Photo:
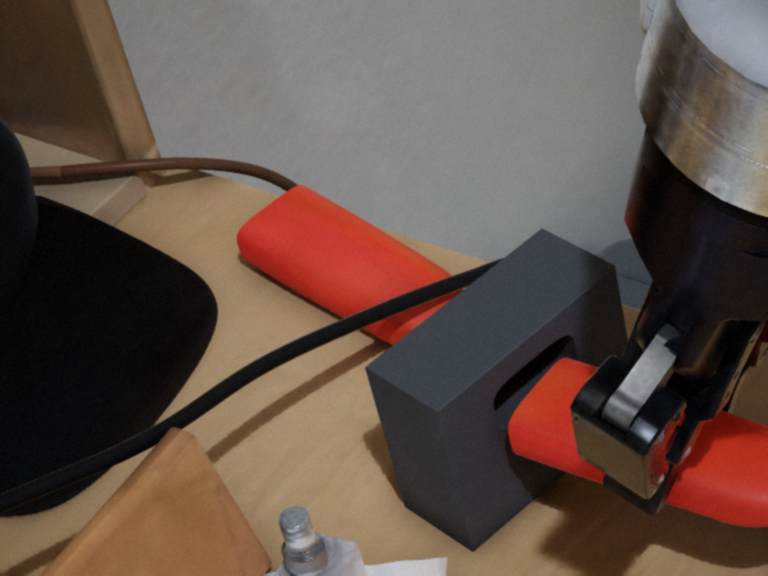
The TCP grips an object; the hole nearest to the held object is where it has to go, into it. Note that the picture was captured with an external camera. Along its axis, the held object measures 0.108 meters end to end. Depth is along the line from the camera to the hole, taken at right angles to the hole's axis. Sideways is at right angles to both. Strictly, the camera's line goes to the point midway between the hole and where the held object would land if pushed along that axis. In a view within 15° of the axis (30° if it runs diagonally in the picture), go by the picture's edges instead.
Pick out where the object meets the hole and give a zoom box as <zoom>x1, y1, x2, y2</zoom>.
<zoom>298, 106, 768, 576</zoom>
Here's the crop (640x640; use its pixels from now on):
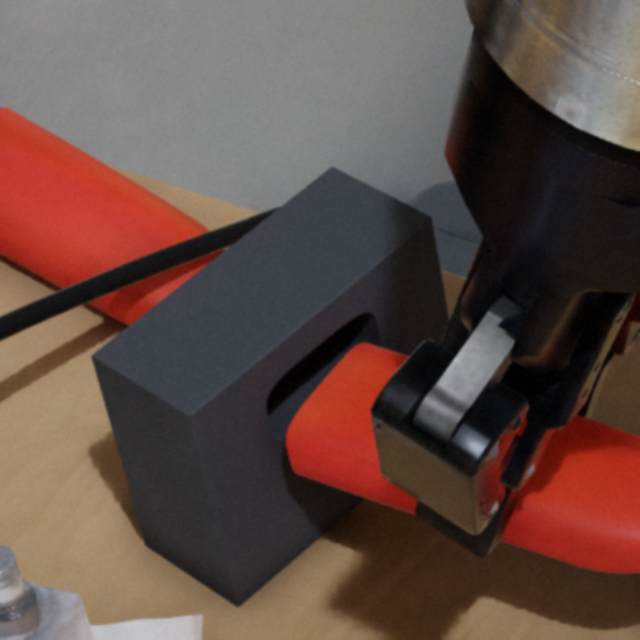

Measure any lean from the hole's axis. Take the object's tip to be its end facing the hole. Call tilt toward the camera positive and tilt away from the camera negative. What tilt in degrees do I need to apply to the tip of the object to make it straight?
-3°

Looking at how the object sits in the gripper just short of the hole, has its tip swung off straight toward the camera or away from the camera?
Its tip has swung 3° toward the camera.

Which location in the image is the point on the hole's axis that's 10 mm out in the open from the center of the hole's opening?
(351, 391)

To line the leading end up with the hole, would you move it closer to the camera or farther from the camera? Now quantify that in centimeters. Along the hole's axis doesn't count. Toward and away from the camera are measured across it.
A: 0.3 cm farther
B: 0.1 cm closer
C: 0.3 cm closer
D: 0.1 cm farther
C

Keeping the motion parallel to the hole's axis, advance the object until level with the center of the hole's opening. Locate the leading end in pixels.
(317, 399)

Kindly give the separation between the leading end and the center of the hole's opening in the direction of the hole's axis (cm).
0.5 cm

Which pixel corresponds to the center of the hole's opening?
(324, 376)

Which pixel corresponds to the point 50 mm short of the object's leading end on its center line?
(489, 460)

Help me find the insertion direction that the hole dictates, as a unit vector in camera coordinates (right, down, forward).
[-0.66, -0.38, 0.64]

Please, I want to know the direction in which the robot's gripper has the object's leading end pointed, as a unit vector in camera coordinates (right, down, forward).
[-0.77, -0.24, 0.59]

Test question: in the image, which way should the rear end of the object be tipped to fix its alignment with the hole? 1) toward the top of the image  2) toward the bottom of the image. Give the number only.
2
